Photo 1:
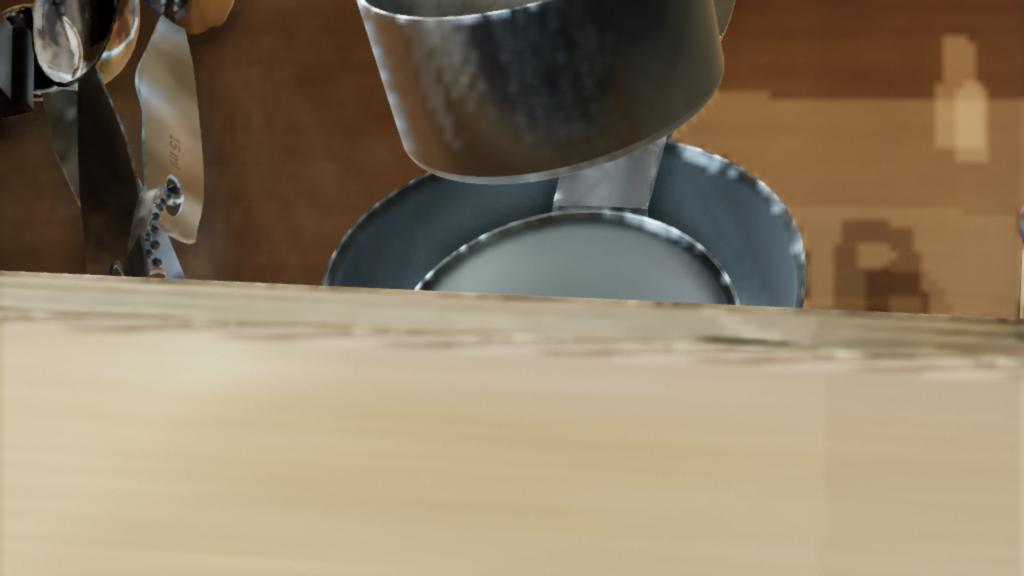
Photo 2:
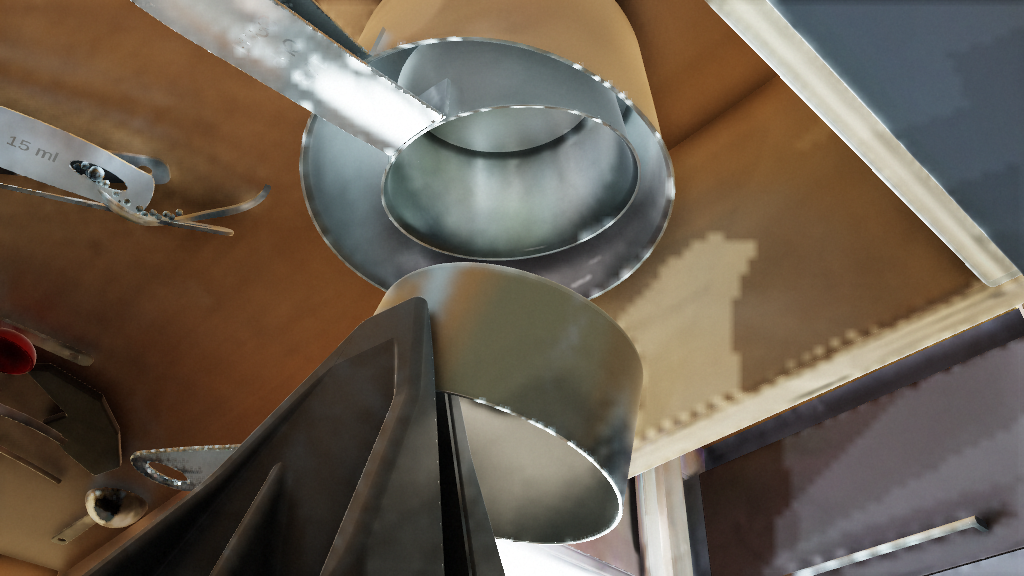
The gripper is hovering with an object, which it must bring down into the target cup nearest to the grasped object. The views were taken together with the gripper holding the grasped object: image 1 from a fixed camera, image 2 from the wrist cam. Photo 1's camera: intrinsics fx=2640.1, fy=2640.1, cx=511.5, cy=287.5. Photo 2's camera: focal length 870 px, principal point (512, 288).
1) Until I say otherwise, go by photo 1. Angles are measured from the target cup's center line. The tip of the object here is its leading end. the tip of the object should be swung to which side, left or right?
left
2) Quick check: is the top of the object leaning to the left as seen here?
Yes.
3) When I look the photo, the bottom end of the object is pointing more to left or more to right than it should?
right
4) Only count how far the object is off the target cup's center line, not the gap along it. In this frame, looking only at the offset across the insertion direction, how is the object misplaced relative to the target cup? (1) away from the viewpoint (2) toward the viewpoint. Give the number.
2
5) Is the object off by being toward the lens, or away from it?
Toward the lens, 6.1 mm.
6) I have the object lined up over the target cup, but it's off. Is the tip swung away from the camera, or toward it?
Toward the camera.
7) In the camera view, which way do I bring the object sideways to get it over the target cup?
To the left
